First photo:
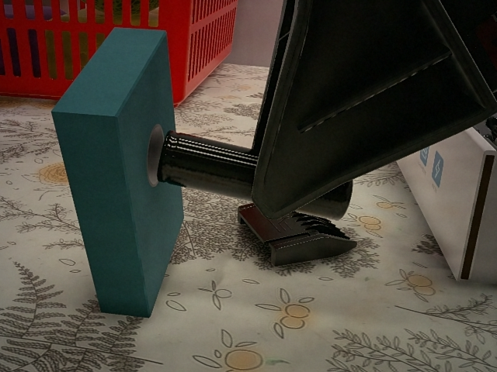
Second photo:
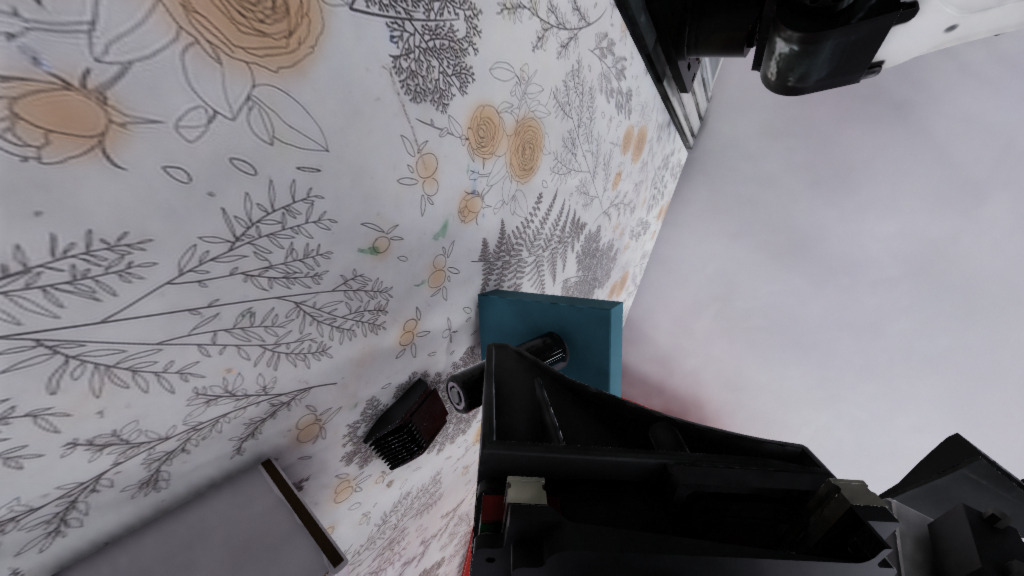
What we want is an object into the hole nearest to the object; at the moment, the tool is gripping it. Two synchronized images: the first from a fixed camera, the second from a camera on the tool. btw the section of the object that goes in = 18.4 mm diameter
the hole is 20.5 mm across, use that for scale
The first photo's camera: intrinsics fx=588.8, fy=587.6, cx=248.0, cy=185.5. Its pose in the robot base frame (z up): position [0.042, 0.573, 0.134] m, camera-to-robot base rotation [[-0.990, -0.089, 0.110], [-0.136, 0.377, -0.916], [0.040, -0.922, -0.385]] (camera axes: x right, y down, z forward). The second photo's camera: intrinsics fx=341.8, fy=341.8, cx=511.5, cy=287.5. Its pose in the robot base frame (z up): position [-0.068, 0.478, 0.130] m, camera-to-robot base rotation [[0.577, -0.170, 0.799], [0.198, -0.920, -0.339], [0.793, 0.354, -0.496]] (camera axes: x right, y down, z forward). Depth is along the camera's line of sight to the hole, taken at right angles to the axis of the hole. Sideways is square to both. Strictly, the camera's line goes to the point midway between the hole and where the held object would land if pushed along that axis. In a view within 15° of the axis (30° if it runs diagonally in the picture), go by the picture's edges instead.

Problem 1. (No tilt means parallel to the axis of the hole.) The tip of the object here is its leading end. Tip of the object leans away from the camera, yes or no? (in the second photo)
No

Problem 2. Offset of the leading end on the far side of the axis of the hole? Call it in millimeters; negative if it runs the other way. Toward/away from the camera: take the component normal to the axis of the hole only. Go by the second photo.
-6.7

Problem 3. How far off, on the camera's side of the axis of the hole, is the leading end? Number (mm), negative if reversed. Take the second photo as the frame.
6.7

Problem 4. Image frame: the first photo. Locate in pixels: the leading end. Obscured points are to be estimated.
(161,155)

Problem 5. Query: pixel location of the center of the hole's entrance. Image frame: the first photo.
(156,155)

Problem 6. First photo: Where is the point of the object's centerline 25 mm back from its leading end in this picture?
(231,171)

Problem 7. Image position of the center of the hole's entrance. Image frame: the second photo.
(551,351)

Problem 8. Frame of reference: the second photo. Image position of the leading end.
(555,346)

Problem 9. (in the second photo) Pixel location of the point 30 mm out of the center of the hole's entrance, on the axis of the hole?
(523,369)

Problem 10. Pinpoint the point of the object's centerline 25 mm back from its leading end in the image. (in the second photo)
(523,362)

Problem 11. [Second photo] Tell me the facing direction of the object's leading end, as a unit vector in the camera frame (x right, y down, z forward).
[0.75, -0.22, 0.63]

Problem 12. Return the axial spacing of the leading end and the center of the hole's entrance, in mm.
3.9

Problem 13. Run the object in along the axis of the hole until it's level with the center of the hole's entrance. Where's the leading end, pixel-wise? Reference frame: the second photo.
(558,344)

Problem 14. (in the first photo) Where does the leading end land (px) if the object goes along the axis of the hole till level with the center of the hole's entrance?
(150,154)
